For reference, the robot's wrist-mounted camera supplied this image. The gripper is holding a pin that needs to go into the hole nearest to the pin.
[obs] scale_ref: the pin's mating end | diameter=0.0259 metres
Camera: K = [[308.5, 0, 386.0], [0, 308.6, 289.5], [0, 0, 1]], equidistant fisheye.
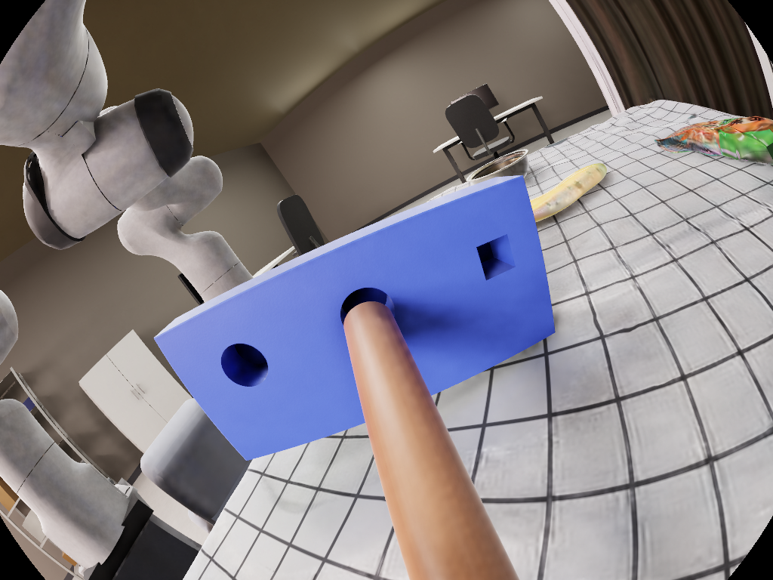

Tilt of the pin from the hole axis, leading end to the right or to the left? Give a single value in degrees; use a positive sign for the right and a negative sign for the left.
-2
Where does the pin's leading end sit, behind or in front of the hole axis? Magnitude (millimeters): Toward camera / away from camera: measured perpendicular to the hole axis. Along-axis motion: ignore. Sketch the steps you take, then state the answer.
Leading end at (368, 322), hole at (367, 313)
Gap along the axis ≈ 2.5 mm
Pushed straight in, it lands at (368, 320)
Its miss has a component of 6.4 px away from the viewer
Scale that way ≈ 1.78 px/mm
Offset = 6.4 / 1.78 = 3.6 mm
Final answer: 3.6 mm behind
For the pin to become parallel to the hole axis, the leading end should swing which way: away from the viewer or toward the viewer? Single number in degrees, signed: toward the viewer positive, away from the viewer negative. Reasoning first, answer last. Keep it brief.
Leading end at (368, 322)
50 mm back along its center line: (392, 392)
If it were straight, that would be at (382, 374)
The difference has a component of 21.7 px away from the viewer
At about 2.13 px/mm, that's 21.7 / 2.13 = 10.2 mm
Its back end leans asin(10.2 / 50) = 12° that way, so its leading end points toward the viewer
Final answer: -12
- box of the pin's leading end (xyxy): [343, 300, 392, 342]
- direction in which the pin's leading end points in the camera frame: [-0.23, -0.46, 0.86]
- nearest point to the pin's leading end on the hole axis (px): (368, 315)
